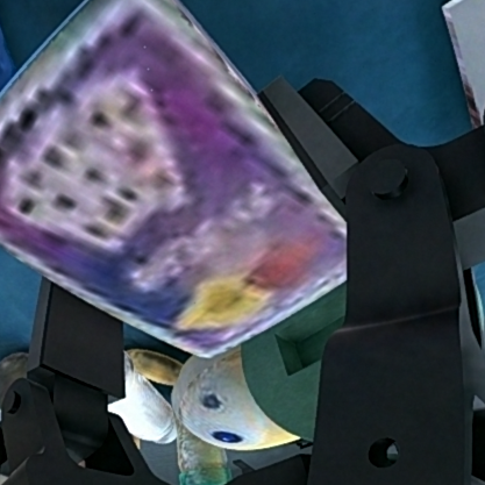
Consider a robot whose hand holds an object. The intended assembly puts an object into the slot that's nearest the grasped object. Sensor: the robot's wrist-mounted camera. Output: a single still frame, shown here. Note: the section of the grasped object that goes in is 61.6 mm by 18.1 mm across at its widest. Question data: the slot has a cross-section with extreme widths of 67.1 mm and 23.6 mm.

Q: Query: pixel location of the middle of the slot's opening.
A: (345, 317)
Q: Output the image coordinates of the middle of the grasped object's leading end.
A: (283, 293)
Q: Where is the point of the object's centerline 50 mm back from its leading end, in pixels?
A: (170, 208)
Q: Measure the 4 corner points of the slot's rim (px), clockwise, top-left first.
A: (274, 334), (399, 252), (426, 292), (287, 376)
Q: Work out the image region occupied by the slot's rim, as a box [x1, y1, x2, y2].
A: [274, 252, 426, 376]
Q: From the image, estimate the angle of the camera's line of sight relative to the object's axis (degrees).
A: 39 deg
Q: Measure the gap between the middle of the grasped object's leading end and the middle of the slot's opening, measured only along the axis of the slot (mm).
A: 55.8 mm
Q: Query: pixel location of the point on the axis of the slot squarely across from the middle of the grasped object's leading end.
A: (275, 263)
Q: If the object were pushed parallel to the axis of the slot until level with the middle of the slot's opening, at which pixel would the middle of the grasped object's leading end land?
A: (354, 340)
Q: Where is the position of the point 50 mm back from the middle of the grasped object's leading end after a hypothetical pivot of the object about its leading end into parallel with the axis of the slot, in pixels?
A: (168, 206)
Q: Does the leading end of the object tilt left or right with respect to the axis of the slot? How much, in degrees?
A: Left, 1 deg
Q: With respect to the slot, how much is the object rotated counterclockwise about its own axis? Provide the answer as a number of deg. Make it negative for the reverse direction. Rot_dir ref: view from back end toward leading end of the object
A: 1
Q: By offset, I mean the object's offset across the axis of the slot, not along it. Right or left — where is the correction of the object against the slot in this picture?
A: Left
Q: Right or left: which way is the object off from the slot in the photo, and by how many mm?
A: Right, 1.9 mm
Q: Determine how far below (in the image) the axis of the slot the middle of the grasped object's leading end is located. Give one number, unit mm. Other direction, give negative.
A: 12.1
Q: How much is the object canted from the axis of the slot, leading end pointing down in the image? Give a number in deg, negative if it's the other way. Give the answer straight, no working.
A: -1
